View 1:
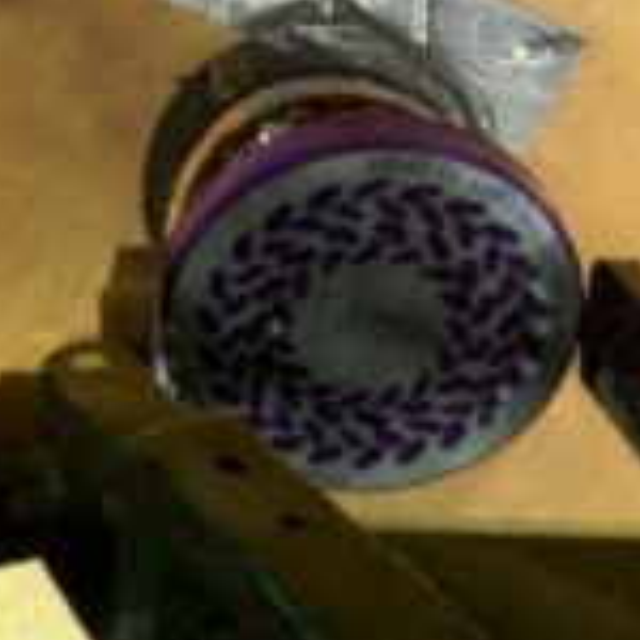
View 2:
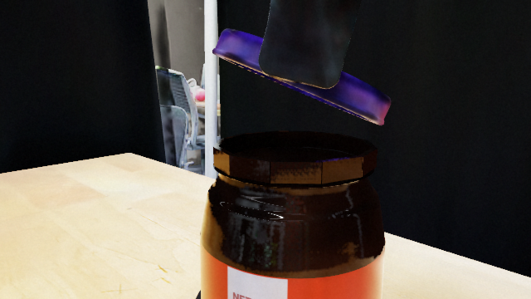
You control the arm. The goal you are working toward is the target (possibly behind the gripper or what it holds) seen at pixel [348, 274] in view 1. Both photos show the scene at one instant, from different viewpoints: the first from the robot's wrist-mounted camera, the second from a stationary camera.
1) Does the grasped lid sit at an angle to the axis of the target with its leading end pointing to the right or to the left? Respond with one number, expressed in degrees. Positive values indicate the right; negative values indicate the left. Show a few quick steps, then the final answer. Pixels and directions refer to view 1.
Leading end at (361, 299)
10 mm back along its center line: (371, 337)
If it were straight, that would be at (367, 313)
The difference has a component of 4.8 px to the right
At about 6.67 px/mm, that's 4.8 / 6.67 = 0.7 mm
Its back end leans asin(0.7 / 10) = 4° that way, so its leading end points to the left
Answer: -4

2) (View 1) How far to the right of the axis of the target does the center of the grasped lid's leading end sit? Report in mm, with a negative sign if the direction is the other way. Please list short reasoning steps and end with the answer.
Leading end at (361, 299), target at (348, 274)
Gap along the axis ≈ 20.0 mm
Pushed straight on, it lands at (350, 277)
Its miss has a component of 2.0 px to the right
Scale that way ≈ 5.58 px/mm
Offset = 2.0 / 5.58 = 0.4 mm
Answer: 0.4

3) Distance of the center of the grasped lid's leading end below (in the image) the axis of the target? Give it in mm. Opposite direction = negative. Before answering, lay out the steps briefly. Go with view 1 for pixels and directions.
Leading end at (361, 299), target at (348, 274)
Gap along the axis ≈ 20.0 mm
Pushed straight on, it lands at (350, 277)
Its miss has a component of 2.7 px toward the bottom of the picture
Scale that way ≈ 5.48 px/mm
Offset = 2.7 / 5.48 = 0.5 mm
Answer: 0.5

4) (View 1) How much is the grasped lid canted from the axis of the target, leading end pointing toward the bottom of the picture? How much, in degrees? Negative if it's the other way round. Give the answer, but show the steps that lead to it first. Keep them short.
Leading end at (361, 299)
10 mm back along its center line: (371, 337)
If it were straight, that would be at (367, 313)
The difference has a component of 24.9 px toward the bottom of the picture
At about 6.53 px/mm, that's 24.9 / 6.53 = 3.8 mm
Its back end leans asin(3.8 / 10) = 22° that way, so its leading end points toward the top of the picture
Answer: -22
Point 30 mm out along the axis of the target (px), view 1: (365, 310)
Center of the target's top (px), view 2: (294, 143)
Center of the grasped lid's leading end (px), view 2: (296, 89)
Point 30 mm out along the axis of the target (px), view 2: (295, 61)
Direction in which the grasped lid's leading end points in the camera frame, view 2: [-0.39, 0.91, 0.15]
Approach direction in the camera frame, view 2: [0.00, 0.98, 0.21]
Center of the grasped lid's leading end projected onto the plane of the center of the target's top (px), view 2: (295, 143)

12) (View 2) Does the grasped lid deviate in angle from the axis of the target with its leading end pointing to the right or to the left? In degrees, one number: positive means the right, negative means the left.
-22

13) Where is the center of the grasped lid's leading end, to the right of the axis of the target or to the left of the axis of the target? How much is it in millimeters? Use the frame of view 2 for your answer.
Right, 0.5 mm

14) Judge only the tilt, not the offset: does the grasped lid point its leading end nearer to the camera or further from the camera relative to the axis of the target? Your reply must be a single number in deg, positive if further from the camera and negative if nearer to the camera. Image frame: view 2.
-4

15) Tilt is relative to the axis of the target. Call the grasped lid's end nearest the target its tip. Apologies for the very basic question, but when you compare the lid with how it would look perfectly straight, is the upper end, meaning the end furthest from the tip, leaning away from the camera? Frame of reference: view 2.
Yes
